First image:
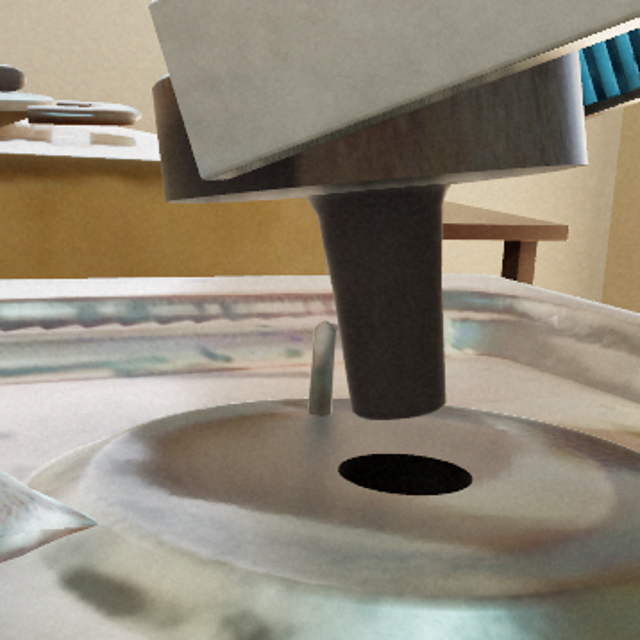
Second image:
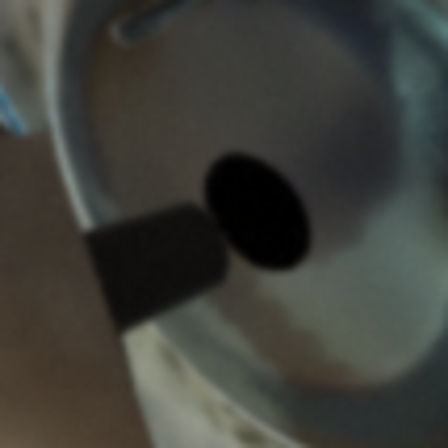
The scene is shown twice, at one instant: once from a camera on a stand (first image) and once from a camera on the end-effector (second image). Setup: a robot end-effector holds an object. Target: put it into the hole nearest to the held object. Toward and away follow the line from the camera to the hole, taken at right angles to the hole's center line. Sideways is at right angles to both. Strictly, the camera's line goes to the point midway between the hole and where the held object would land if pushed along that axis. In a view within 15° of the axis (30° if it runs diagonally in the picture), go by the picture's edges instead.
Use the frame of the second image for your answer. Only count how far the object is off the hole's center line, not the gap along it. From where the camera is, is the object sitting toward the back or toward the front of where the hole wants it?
back
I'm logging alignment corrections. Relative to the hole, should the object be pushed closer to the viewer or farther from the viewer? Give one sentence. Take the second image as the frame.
It should be pushed closer to the viewer.
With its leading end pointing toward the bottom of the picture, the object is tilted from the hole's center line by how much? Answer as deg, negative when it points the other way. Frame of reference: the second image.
11
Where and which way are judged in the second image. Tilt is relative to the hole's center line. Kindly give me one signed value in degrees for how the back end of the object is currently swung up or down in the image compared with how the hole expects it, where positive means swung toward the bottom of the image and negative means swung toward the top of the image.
-11°
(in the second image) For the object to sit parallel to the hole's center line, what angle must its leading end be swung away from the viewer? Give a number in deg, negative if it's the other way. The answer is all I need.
1
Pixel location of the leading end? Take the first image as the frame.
[399, 411]
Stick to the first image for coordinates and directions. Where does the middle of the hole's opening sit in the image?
[405, 473]
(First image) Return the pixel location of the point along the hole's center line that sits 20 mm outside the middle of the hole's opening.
[416, 349]
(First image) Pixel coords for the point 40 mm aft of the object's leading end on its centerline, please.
[375, 151]
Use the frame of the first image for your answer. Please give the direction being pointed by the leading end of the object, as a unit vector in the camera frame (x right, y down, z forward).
[0.09, 0.99, 0.11]
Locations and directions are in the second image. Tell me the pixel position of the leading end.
[201, 244]
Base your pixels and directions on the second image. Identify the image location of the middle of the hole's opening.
[255, 213]
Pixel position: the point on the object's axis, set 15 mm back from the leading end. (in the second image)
[124, 275]
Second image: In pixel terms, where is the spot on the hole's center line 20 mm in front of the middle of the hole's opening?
[168, 274]
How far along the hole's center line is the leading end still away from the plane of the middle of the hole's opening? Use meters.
0.0103 m
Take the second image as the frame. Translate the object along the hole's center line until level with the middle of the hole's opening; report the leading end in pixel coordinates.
[245, 213]
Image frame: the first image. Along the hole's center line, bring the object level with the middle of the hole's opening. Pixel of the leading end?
[394, 475]
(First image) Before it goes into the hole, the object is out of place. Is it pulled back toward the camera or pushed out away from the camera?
Pulled back
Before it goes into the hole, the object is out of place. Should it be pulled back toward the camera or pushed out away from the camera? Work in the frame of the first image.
Pushed out
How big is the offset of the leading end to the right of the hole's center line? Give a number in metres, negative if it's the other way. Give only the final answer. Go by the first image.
-0.0018
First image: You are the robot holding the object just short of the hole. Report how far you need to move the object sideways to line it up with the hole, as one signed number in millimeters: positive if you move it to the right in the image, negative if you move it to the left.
+1.8 mm
